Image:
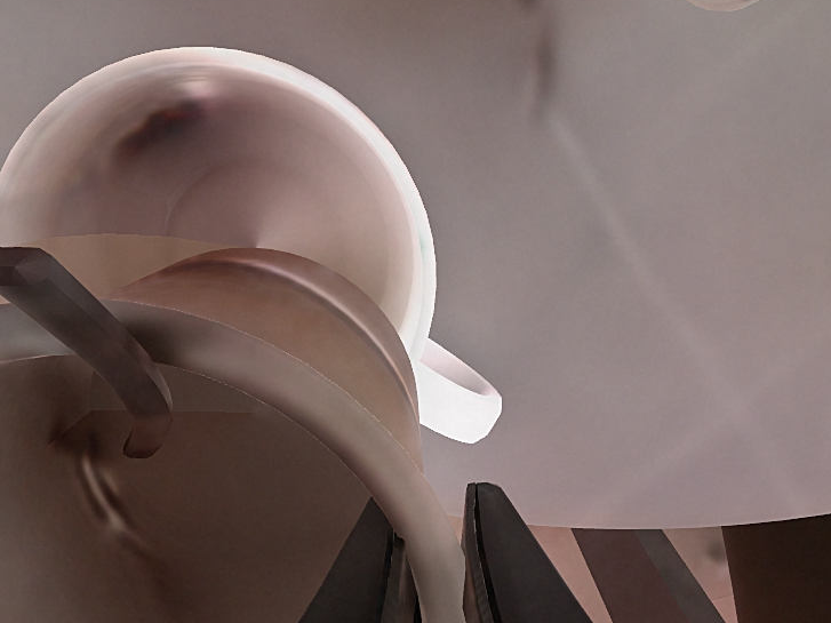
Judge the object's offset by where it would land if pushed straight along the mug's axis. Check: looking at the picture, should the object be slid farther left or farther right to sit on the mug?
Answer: Farther left
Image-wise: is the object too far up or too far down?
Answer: Too far down
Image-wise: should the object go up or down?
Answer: Up
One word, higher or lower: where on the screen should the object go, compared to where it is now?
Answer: higher
